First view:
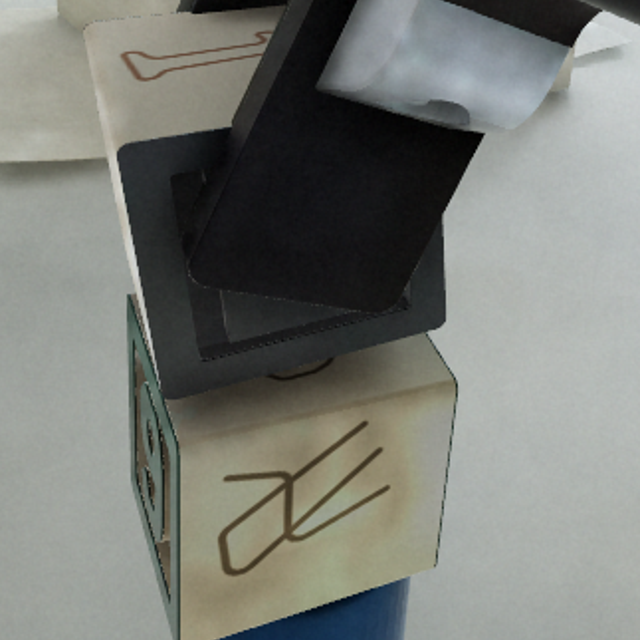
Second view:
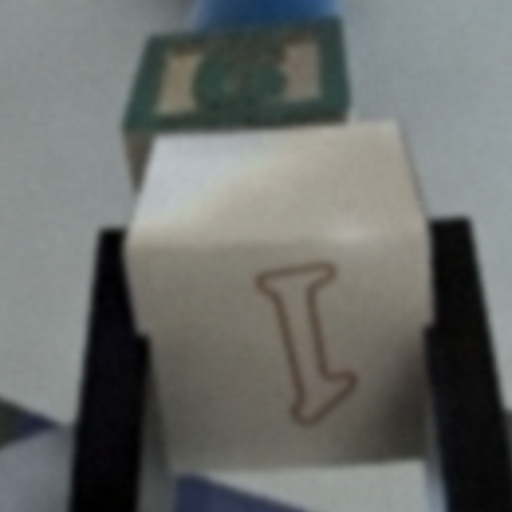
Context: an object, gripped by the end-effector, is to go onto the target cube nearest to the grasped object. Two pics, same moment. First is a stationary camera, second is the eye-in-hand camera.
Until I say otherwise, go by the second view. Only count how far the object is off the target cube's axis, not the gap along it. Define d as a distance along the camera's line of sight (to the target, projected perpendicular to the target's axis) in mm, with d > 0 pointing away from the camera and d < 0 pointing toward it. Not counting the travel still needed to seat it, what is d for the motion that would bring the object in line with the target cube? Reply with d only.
1
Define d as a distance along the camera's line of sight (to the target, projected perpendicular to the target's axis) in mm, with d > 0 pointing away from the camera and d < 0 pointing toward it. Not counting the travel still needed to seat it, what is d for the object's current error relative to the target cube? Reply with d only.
-1
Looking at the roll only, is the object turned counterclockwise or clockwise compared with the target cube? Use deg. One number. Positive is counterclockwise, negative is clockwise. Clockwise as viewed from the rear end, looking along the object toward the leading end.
-2.1
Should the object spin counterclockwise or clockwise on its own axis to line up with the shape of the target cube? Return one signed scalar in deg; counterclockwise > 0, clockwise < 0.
+2.1
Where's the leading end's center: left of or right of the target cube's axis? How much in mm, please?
right, 5 mm
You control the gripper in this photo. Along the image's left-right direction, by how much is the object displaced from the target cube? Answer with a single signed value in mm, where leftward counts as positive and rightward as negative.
-5 mm
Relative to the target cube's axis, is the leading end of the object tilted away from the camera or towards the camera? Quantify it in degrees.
away, 6.1 deg
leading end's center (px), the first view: (282, 287)
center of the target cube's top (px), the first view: (291, 335)
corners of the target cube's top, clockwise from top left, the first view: (124, 290), (377, 250), (461, 381), (175, 449)
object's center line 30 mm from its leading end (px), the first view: (257, 61)
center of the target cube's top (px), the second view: (250, 220)
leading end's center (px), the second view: (287, 233)
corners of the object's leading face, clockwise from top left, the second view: (155, 133), (400, 116), (411, 320), (184, 335)
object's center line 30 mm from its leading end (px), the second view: (283, 366)
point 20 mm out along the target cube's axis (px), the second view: (244, 313)
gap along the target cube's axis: 4 mm
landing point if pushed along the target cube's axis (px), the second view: (287, 218)
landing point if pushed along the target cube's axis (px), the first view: (282, 312)
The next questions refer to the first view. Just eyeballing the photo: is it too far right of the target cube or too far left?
It's too far left.
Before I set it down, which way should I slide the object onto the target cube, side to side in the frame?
Right
